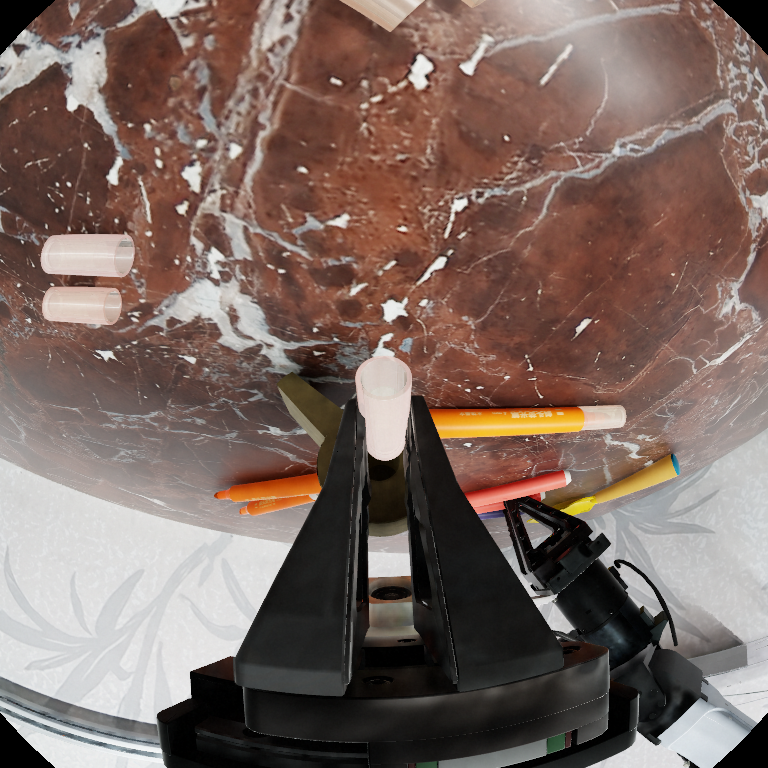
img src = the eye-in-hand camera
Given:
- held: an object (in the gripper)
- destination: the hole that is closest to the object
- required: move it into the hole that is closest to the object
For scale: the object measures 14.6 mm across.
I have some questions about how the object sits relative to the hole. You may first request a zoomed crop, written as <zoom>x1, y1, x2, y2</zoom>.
<zoom>260, 340, 450, 530</zoom>
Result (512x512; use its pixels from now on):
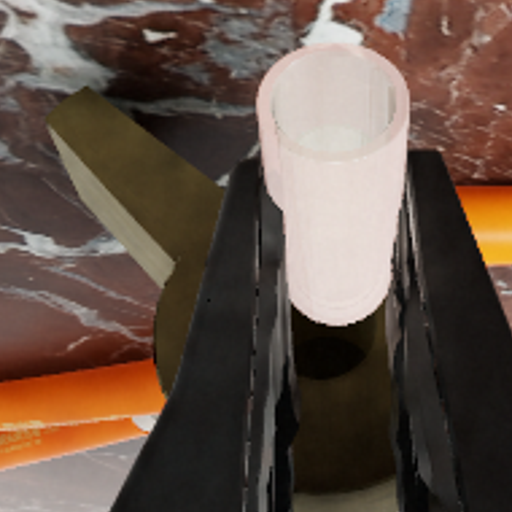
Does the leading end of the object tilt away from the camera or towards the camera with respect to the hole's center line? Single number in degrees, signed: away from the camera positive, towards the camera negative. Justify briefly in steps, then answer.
Leading end at (336, 273)
30 mm back along its center line: (333, 134)
If it were straight, that would be at (330, 136)
The difference has a component of 1.1 px away from the camera
At about 8.38 px/mm, that's 1.1 / 8.38 = 0.1 mm
Its tail end leans asin(0.1 / 30) = 0° that way
Answer: 0
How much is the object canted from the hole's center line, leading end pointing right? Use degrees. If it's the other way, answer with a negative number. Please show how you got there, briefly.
Leading end at (336, 273)
30 mm back along its center line: (333, 134)
If it were straight, that would be at (330, 136)
The difference has a component of 3.4 px right
At about 10.21 px/mm, that's 3.4 / 10.21 = 0.3 mm
Its tail end leans asin(0.3 / 30) = 1° that way, so its leading end points left
Answer: -1
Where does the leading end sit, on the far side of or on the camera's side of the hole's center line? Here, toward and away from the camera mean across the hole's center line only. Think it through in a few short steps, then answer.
Leading end at (336, 273), hole at (321, 327)
Gap along the axis ≈ 13.3 mm
Pushed straight in, it lands at (338, 316)
Its miss has a component of 10.0 px away from the camera
Scale that way ≈ 6.65 px/mm
Offset = 10.0 / 6.65 = 1.5 mm
Answer: Far side
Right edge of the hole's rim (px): (377, 323)
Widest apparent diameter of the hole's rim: 111 px
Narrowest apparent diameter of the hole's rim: 101 px
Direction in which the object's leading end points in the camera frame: [0.01, 0.59, 0.81]
